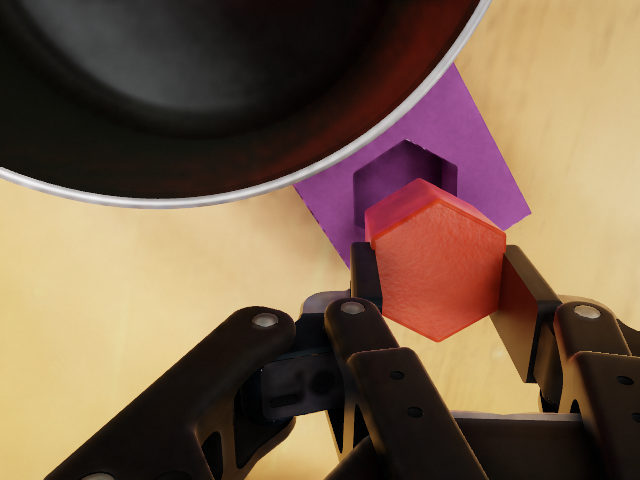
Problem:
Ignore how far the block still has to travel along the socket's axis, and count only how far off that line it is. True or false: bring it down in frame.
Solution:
False
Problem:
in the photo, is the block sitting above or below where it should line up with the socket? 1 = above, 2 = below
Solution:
2
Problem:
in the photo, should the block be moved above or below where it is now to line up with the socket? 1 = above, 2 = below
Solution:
1
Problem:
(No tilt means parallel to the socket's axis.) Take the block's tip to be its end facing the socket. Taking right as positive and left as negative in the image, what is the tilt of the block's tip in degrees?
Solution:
8.9°
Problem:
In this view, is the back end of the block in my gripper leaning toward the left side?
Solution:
Yes
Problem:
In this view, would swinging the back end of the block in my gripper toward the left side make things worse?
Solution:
Yes
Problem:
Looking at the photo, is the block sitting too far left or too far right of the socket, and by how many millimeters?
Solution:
Too far right, 2.2 mm
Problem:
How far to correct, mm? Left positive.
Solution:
2.2 mm
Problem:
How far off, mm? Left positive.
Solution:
-2.2 mm
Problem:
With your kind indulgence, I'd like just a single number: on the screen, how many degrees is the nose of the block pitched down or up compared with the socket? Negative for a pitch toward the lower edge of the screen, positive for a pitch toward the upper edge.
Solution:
-2.7°
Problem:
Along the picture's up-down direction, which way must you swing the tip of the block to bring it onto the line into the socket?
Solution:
Upward
